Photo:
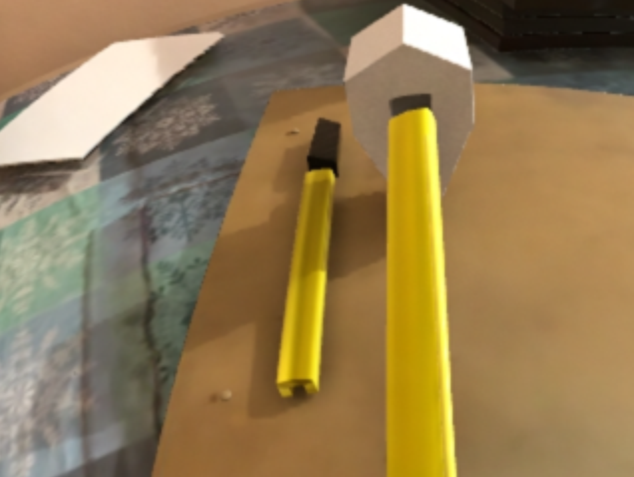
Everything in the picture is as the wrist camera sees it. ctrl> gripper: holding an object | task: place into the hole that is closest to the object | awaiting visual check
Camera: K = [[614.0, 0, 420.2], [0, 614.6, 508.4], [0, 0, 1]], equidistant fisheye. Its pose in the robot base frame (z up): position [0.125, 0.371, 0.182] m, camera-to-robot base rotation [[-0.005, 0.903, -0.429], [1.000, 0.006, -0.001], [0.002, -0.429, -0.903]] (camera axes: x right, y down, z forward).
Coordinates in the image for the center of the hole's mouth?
(411, 104)
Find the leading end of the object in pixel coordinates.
(411, 119)
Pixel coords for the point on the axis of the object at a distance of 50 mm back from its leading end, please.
(414, 238)
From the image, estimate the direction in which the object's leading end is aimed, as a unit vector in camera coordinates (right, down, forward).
[-0.02, -0.96, 0.28]
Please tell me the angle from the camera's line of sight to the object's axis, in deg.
37 deg
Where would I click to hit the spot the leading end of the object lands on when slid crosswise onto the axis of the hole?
(411, 142)
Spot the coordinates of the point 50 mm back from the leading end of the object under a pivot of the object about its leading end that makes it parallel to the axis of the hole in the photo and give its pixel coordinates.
(412, 215)
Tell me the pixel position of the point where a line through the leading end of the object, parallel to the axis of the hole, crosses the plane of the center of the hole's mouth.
(410, 83)
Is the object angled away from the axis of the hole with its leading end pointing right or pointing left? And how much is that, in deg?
0 deg
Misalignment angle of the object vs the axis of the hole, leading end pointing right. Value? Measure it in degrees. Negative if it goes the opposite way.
0
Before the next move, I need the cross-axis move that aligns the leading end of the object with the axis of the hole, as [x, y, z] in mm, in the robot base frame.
[0.0, 0.1, -8.3]
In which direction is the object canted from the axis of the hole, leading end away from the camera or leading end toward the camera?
Toward
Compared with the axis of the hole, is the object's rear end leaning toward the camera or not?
No
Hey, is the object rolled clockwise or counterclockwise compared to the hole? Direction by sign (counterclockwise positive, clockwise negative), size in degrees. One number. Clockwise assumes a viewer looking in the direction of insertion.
17
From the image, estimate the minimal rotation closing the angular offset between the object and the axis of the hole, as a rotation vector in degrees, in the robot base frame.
[0, -9, 0]
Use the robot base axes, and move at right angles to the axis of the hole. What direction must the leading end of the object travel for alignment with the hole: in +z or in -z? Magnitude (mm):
-z, 8.3 mm
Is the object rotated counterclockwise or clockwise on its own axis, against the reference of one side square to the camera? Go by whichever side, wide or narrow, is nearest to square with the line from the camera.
Counterclockwise
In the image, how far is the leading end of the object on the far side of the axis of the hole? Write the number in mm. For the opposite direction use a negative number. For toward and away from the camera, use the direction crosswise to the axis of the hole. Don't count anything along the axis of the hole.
-8.3
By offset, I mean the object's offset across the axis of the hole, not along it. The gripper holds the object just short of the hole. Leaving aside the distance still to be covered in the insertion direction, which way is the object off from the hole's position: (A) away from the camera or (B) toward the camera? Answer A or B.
B
